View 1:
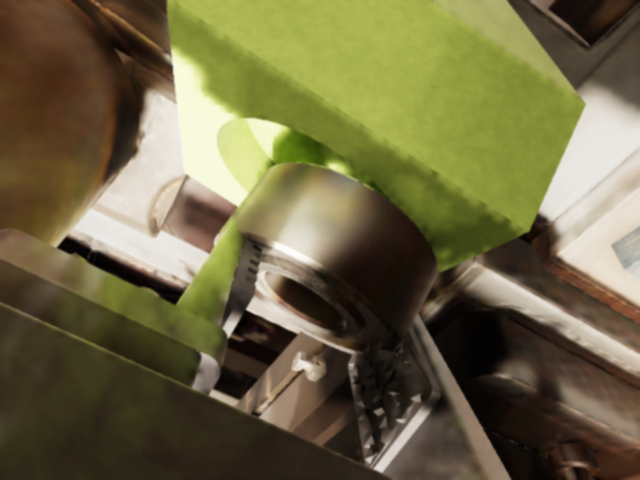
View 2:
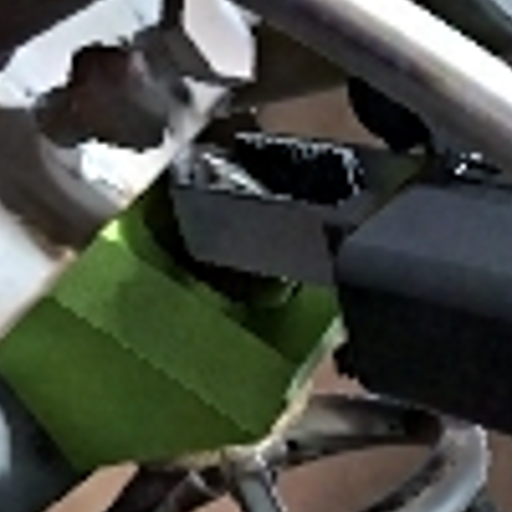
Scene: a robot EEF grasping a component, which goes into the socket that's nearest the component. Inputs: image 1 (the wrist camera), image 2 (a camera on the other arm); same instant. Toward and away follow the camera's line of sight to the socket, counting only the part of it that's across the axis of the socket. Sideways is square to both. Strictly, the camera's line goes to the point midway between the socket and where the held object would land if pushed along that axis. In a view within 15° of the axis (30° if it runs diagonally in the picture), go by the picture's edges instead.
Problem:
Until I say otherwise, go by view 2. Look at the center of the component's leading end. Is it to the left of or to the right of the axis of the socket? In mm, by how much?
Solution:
left, 0.6 mm
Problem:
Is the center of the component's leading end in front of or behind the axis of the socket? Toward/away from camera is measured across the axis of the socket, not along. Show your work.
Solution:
View 2: leading end at (214, 247), socket at (220, 237)
View 1: leading end at (345, 231), socket at (308, 197)
Let g be the gap along the axis, d the offset away from view 2's camera, and s the offset to the right in view 2
s ≈ -0.6 mm
In view 2 it looks -4.0 mm out along the axis: 0.86 g + 0.52 d = -4.0
In view 1 it looks 12.5 mm across the axis (right is positive): -0.99 d - 0.16 s = 12.5
Solving: g = 2.9 mm, d = -12.5 mm
Answer: in front
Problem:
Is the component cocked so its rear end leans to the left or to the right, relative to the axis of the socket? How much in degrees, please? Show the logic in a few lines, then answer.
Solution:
Leading end at (214, 247)
10 mm back along its center line: (226, 225)
If it were straight, that would be at (224, 224)
The difference has a component of 2.6 px to the right
At about 3.53 px/mm, that's 2.6 / 3.53 = 0.7 mm
Its rear end leans asin(0.7 / 10) = 4° that way, so its leading end points to the left
Answer: right, 4°
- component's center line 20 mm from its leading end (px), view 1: (305, 295)
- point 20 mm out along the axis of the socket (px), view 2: (240, 190)
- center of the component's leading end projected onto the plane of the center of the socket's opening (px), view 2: (211, 254)
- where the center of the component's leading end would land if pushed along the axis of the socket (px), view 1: (351, 222)
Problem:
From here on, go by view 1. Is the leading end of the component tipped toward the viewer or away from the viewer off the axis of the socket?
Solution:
away
